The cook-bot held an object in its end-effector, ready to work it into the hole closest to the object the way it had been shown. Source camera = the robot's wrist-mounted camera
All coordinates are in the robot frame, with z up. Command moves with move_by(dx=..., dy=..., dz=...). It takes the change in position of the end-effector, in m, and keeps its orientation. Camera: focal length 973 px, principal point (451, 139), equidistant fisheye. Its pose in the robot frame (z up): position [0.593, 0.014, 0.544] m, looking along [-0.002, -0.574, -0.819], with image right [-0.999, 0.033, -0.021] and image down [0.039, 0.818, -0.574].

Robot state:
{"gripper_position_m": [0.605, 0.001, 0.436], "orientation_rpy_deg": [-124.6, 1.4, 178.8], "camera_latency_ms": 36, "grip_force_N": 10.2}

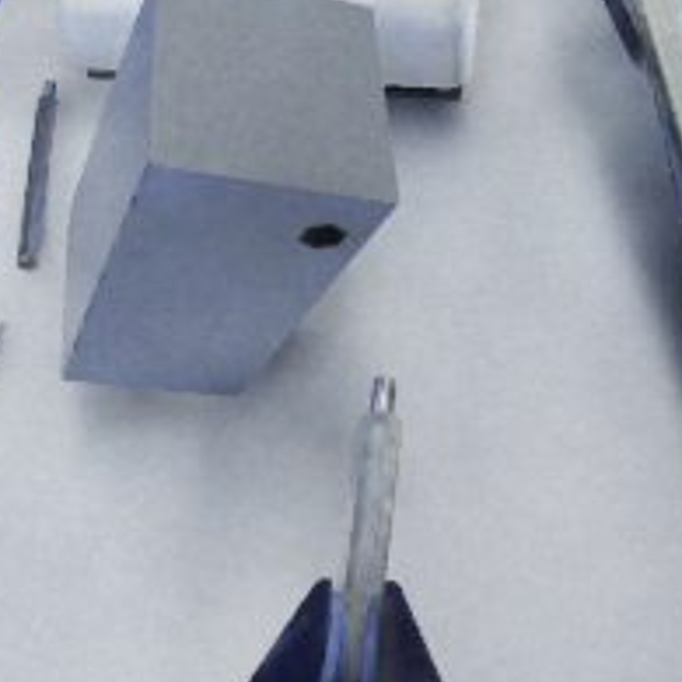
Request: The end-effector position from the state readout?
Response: [0.605, 0.001, 0.436]
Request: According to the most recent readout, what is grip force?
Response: 10.2 N
